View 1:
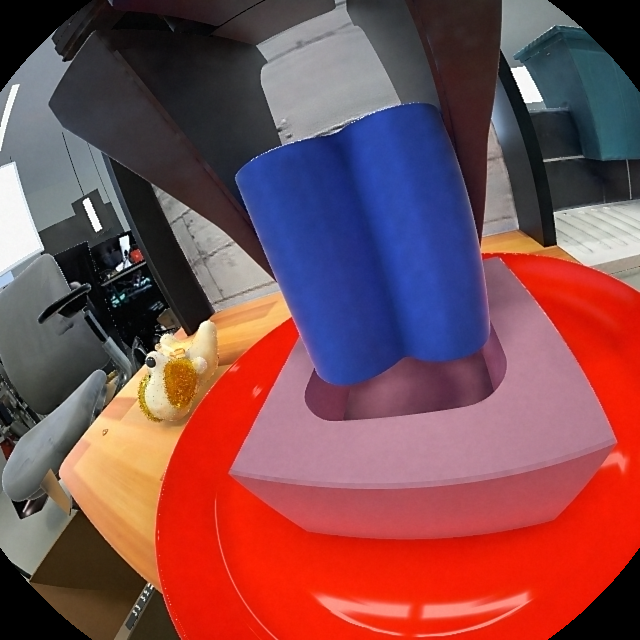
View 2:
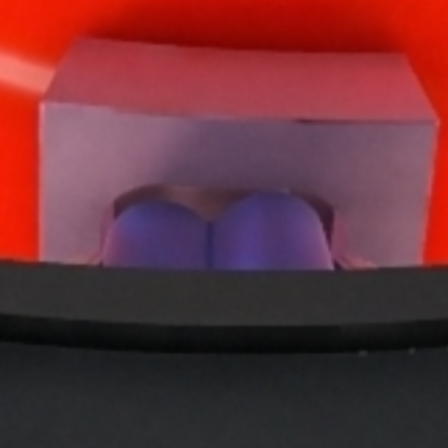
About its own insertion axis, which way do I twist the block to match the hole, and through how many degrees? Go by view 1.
Clockwise, through 8.1 degrees.
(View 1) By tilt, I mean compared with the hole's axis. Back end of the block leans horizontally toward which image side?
Right
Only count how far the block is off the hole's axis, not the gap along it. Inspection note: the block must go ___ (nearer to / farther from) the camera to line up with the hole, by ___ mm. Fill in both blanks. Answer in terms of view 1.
Nearer to, 2 mm
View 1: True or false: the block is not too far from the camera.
False
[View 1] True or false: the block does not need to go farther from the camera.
True
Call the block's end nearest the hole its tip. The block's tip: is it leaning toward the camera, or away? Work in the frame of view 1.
toward
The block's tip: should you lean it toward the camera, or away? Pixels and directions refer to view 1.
away
